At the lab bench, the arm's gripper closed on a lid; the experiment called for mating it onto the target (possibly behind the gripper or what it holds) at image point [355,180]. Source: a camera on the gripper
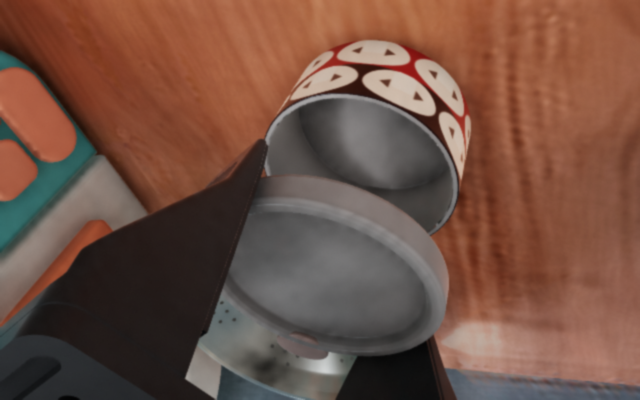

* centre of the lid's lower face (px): x=325, y=262
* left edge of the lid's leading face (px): x=212, y=220
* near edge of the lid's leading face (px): x=356, y=184
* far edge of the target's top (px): x=332, y=239
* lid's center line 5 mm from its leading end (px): x=320, y=277
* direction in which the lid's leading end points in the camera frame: [0.28, -0.70, 0.65]
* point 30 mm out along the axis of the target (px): x=327, y=251
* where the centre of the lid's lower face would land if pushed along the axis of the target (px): x=355, y=187
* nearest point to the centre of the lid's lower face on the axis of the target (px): x=325, y=255
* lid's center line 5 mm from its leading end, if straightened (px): x=319, y=276

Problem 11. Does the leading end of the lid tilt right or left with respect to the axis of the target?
left

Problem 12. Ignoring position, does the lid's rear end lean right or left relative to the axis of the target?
right

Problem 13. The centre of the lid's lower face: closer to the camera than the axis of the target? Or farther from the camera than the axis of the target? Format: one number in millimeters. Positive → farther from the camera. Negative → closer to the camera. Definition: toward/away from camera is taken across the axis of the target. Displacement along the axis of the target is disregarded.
3.1

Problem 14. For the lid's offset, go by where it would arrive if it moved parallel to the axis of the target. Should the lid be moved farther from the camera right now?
No

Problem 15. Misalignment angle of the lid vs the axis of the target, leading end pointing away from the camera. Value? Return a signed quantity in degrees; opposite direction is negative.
-2
